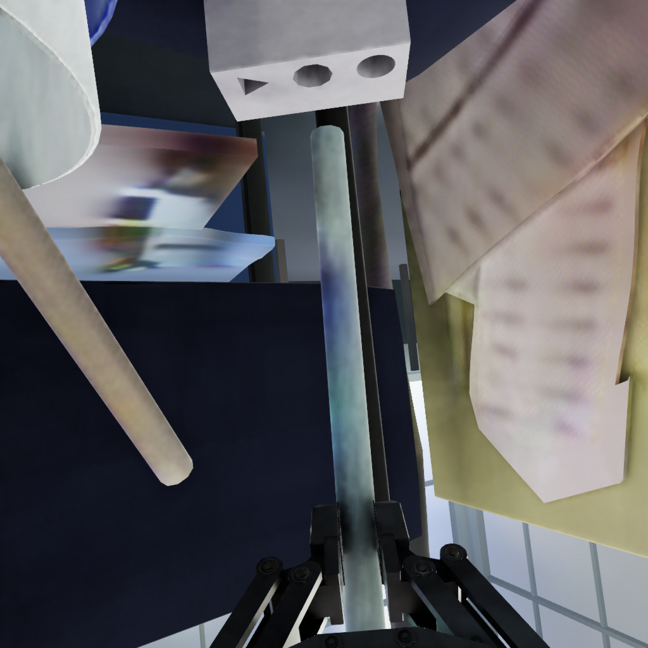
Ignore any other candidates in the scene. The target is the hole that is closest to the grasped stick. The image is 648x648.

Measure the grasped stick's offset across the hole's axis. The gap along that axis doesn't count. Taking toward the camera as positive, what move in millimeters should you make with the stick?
4.6 mm

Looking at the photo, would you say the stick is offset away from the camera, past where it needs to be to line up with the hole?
Yes

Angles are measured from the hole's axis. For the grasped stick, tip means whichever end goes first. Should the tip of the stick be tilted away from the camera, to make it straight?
No

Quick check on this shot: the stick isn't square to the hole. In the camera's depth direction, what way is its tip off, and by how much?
Away from the camera, 6°

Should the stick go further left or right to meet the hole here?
left

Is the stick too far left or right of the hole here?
right

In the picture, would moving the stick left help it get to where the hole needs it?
Yes
